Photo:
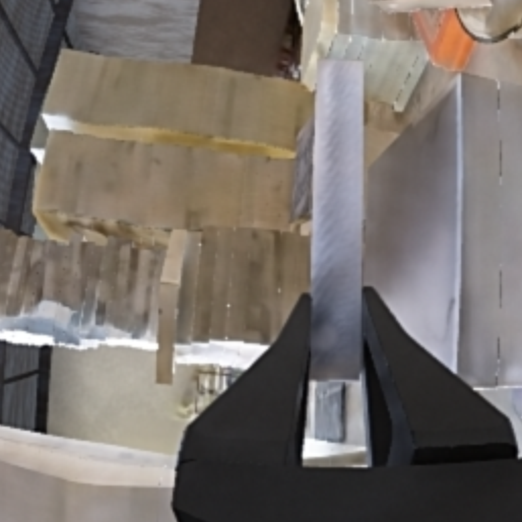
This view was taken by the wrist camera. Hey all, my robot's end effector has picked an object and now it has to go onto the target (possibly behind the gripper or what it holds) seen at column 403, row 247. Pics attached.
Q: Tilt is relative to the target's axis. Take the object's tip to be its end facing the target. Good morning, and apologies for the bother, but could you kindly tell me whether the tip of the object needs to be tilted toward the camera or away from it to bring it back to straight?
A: Away

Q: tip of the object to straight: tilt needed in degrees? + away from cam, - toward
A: +11°

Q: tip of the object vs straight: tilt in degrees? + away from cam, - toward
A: -11°

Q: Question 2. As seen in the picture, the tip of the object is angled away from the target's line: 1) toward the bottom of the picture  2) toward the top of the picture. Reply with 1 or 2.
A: 2

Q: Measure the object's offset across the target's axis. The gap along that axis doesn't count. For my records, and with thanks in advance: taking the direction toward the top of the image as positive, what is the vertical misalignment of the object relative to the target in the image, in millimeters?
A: +4.6 mm

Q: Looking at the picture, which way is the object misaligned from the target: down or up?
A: Up

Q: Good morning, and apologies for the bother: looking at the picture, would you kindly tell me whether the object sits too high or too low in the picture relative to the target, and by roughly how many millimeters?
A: Too high, by 4.6 mm
